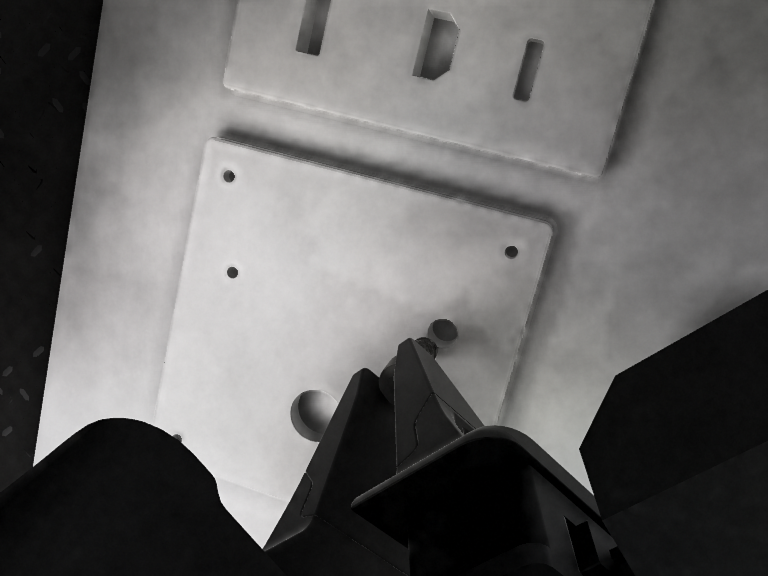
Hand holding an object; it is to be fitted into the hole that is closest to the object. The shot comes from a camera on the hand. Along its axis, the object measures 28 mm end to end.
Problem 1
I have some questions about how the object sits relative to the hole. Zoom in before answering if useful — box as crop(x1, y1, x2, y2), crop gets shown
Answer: crop(350, 290, 460, 400)
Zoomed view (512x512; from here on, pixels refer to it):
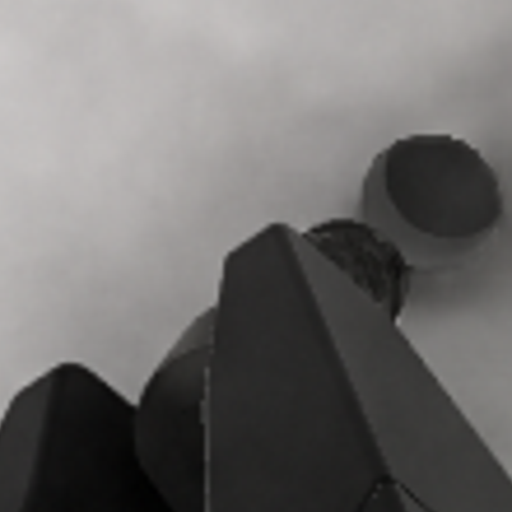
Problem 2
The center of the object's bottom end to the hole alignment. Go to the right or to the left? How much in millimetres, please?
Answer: Right, 5 mm
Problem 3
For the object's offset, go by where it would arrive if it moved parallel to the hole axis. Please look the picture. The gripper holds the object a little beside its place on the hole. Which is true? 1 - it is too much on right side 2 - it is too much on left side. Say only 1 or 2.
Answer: 2
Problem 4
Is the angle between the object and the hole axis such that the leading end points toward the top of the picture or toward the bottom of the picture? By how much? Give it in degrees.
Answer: Hard to tell from this view: somewhere between 24° up and 11° down. I'd look again from closer, or from another side.
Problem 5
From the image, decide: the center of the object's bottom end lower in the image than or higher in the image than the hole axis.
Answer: Lower
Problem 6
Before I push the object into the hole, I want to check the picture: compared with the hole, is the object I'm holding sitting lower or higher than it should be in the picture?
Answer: lower
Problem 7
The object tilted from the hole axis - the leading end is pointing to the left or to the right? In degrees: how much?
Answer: Can't tell exactly from this view: somewhere between 22° left and 12° right. I'd look again from closer, or from another side.
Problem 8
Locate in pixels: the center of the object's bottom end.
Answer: [347, 276]
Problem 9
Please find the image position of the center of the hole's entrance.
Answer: [430, 202]
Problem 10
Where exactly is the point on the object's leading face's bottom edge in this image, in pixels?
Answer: [348, 336]
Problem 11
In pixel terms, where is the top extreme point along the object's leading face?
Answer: [346, 216]
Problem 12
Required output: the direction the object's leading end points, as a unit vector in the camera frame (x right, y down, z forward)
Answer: [0.27, -0.26, 0.93]
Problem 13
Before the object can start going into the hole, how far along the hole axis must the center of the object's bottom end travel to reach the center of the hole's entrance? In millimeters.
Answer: Unclear when looking along the axis: about 0 to 8 mm. A look from the side would help.
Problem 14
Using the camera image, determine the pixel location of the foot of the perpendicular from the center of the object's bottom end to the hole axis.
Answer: [425, 209]
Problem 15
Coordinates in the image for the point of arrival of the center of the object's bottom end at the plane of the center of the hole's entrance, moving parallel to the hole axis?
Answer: [353, 268]
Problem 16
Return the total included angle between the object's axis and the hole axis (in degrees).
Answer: 7°
